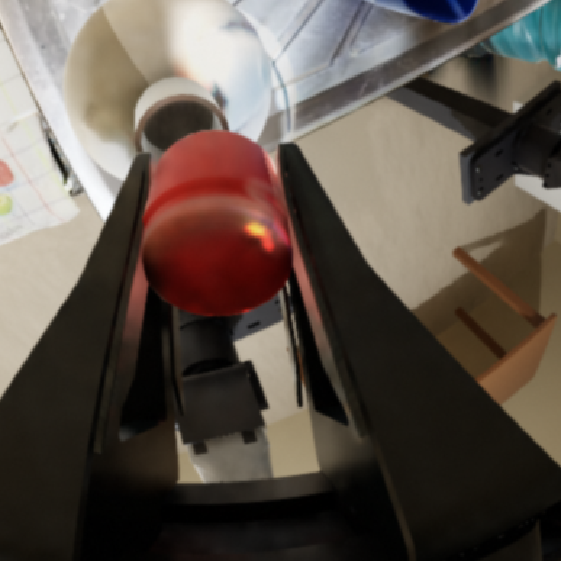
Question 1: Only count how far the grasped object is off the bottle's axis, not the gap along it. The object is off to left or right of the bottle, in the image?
Right
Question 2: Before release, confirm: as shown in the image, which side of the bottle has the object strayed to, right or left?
Right
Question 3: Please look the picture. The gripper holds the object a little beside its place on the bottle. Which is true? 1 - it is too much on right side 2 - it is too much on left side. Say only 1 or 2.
1
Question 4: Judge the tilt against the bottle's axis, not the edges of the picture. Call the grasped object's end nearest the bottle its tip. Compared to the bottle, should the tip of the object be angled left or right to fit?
Left.
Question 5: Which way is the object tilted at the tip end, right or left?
Right
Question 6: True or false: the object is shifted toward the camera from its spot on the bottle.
False
